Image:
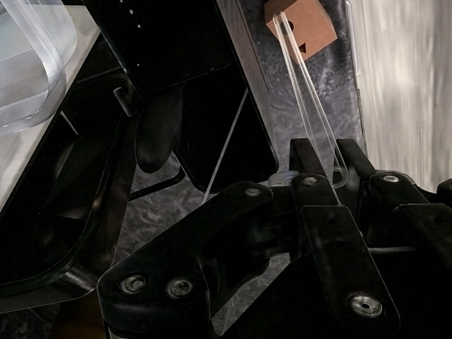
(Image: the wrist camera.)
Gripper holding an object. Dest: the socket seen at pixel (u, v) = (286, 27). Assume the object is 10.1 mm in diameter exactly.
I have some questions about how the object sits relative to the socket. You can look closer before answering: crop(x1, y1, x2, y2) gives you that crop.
crop(220, 0, 320, 100)
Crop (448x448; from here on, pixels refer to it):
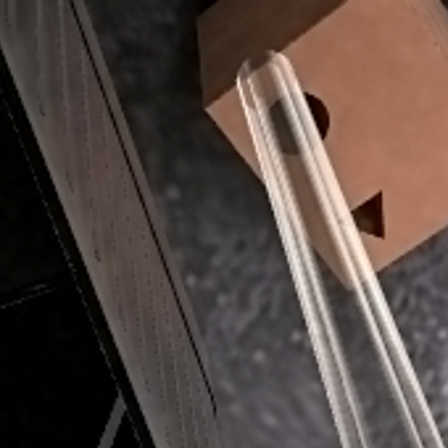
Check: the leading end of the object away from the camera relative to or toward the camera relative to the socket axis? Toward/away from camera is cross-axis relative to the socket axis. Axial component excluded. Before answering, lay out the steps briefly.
Leading end at (265, 81), socket at (296, 124)
Gap along the axis ≈ 0.8 mm
Pushed straight in, it lands at (265, 79)
Its miss has a component of 50.5 px toward the camera
Scale that way ≈ 5.54 px/mm
Offset = 50.5 / 5.54 = 9.1 mm
So: Toward
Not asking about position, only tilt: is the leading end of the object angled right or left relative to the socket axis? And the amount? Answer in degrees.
Left, 3°
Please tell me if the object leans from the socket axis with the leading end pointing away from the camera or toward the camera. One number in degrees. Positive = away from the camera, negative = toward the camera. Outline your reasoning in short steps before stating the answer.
If it were straight, the object would be seen about 23° from end-on
It's seen about 16° from end-on
Its back end leans 23 - 16 = 7° toward the camera, so its leading end points away from the camera
So: 7
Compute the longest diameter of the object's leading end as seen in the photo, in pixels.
62 px
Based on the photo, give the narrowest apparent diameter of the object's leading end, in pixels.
57 px
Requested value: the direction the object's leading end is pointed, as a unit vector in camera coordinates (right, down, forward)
[0.01, -0.58, 0.82]
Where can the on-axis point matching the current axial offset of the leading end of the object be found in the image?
(297, 126)
